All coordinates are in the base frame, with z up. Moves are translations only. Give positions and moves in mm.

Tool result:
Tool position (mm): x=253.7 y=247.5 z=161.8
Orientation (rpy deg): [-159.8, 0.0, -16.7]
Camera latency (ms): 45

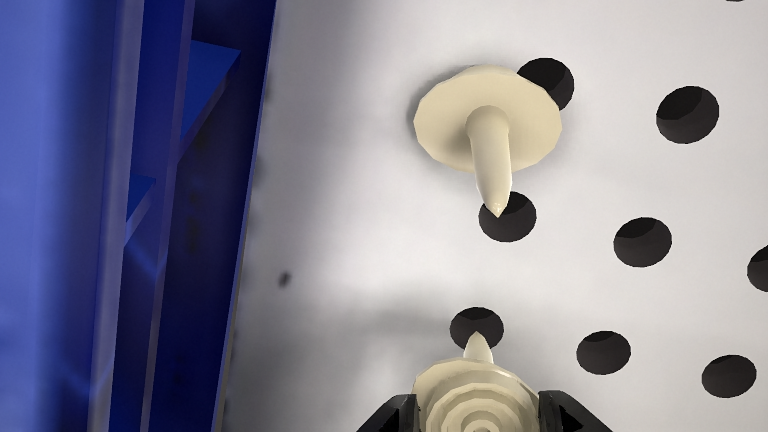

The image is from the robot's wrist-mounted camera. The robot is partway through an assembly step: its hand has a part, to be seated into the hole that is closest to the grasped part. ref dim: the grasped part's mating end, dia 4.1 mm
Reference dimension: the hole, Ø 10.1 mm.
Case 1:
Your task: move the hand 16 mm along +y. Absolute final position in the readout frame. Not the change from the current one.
x=253.7 y=263.5 z=161.8
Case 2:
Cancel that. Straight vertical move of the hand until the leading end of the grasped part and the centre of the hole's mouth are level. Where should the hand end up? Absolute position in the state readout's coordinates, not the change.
x=253.7 y=247.5 z=161.4
